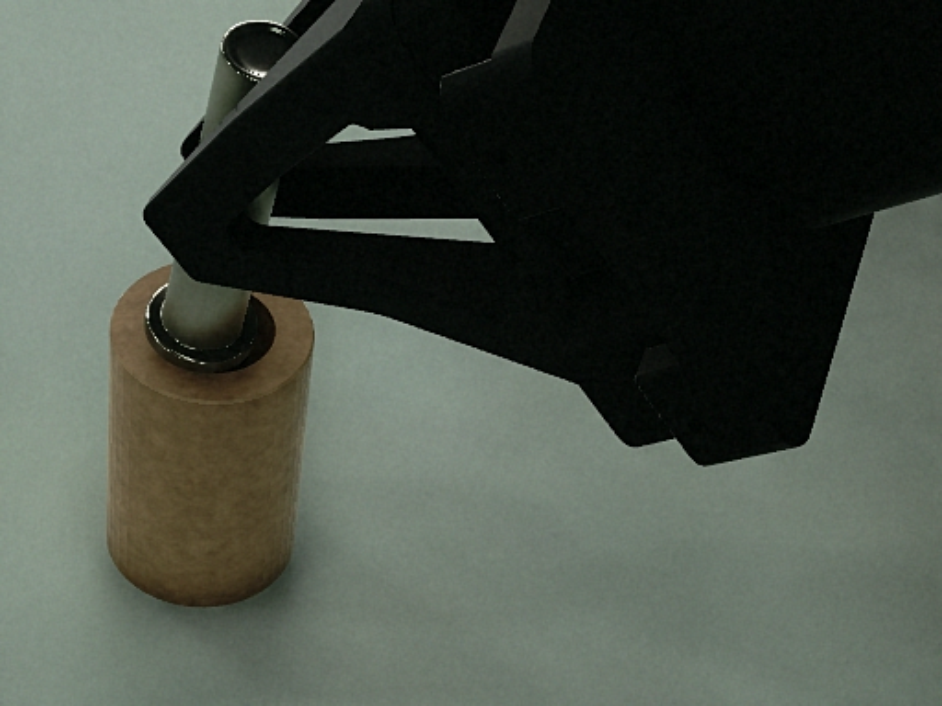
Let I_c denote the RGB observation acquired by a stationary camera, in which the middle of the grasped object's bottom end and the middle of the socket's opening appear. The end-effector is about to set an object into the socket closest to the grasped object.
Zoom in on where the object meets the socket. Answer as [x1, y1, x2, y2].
[50, 190, 330, 470]
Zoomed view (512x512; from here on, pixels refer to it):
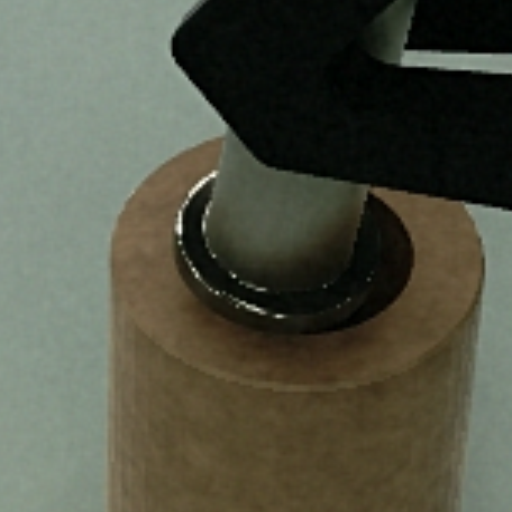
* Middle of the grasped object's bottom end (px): (274, 256)
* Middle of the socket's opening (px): (298, 252)
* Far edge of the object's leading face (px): (280, 179)
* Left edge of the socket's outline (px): (182, 245)
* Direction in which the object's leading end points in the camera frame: [-0.23, 0.62, 0.75]
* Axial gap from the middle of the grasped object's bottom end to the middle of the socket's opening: 1 mm
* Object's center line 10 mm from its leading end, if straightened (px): (278, 174)
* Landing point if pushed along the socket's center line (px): (273, 268)
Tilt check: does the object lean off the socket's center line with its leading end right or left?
Left
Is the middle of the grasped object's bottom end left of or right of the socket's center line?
Left
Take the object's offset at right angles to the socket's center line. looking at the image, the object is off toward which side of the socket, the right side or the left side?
the left side
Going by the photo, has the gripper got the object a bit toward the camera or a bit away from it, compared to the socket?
A bit toward the camera, 2 mm.
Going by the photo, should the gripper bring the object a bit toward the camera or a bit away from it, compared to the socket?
A bit away from the camera, 2 mm.
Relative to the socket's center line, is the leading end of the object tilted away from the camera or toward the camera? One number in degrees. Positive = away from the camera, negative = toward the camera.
5
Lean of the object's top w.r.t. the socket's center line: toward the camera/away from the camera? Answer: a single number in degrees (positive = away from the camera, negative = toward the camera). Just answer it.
-5
